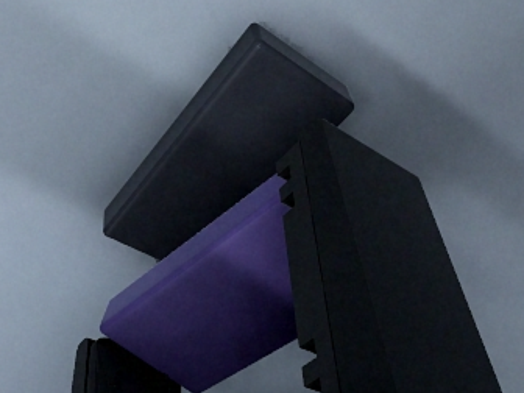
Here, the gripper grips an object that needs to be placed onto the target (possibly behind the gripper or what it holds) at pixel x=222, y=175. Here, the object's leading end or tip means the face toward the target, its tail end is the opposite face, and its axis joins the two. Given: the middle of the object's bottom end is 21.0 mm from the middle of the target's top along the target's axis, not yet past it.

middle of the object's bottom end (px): (251, 269)
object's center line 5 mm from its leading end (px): (247, 294)
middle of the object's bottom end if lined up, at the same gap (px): (236, 266)
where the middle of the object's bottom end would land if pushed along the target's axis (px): (236, 178)

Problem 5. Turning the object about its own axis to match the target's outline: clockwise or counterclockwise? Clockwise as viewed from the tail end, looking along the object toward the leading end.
counterclockwise

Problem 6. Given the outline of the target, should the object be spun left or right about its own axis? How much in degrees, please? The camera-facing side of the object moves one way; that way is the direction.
left, 6.0°

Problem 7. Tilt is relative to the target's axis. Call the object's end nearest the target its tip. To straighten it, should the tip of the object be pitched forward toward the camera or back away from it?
The tip should be pitched forward toward the camera.

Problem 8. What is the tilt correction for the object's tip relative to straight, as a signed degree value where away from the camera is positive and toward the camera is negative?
-3.1°

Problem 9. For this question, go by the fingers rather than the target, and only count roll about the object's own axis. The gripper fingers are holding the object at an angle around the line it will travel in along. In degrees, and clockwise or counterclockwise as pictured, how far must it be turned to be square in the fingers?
5.8 degrees, counterclockwise

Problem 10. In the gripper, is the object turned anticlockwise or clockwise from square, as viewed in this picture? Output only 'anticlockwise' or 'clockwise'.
clockwise

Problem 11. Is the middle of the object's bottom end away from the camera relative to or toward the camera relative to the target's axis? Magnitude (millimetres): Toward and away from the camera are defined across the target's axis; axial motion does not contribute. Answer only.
away, 1.0 mm

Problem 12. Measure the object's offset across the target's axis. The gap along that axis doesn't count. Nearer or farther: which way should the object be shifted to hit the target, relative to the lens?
Nearer

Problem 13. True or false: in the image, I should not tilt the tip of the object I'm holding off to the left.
False

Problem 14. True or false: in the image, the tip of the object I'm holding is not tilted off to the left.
True
